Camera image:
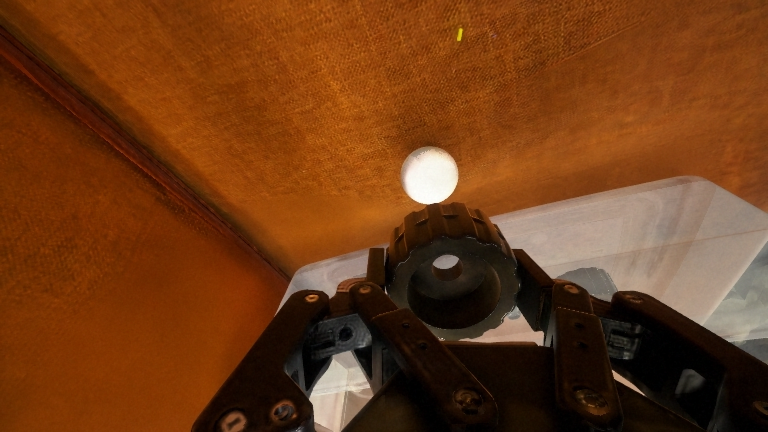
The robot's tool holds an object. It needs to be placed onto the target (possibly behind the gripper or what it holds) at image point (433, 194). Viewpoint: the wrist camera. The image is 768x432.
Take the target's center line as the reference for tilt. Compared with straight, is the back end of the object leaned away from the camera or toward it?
Toward the camera
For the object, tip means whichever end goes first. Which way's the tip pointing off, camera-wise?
Away from the camera.
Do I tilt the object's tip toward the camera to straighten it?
Yes.
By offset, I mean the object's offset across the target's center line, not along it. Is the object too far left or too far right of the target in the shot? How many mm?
Left, 3 mm
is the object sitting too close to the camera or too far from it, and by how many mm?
too far from the camera, 3 mm
